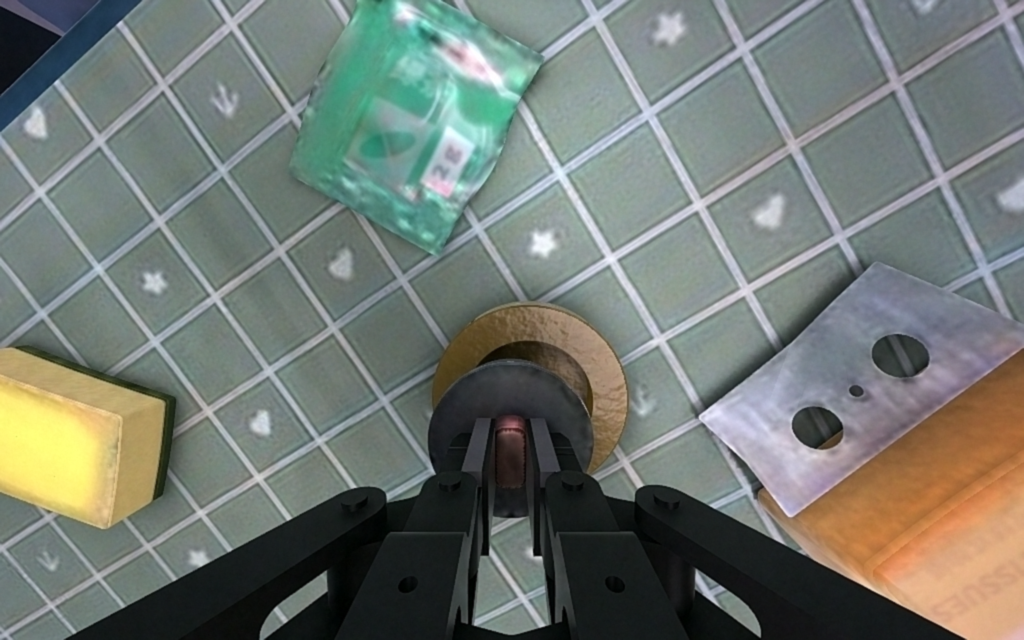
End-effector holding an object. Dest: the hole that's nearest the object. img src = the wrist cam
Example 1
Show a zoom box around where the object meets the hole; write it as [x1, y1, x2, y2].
[350, 240, 660, 550]
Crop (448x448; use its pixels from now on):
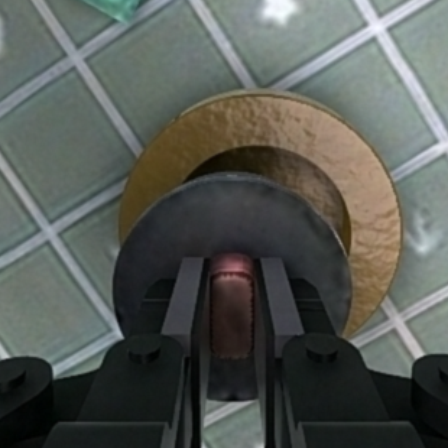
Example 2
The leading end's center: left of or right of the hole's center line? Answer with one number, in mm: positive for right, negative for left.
-7.0
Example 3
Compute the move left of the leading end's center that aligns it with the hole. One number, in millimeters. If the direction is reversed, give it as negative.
-7.0
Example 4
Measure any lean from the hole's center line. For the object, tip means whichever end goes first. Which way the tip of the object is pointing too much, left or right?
It points too much to the left.
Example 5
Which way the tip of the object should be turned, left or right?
It should be turned to the right.
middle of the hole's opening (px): (258,235)
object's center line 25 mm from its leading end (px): (232,313)
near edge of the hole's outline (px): (266,145)
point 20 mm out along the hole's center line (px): (257,262)
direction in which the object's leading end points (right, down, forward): [0.00, -0.16, 0.99]
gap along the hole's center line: 23.8 mm
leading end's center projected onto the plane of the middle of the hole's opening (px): (237,232)
